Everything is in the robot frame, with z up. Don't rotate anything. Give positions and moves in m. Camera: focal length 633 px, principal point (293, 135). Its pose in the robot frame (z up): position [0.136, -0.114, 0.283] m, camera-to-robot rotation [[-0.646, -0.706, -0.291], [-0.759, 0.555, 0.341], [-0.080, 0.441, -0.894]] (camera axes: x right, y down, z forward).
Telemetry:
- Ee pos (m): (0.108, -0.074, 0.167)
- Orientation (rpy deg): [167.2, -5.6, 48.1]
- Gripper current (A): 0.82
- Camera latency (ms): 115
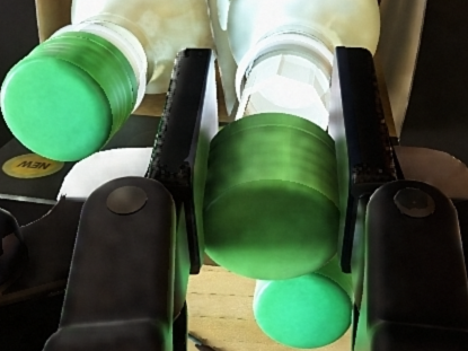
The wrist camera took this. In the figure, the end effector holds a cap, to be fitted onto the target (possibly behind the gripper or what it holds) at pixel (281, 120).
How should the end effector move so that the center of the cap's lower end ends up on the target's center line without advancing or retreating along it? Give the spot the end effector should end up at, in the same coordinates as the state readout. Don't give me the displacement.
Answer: (0.108, -0.074, 0.167)
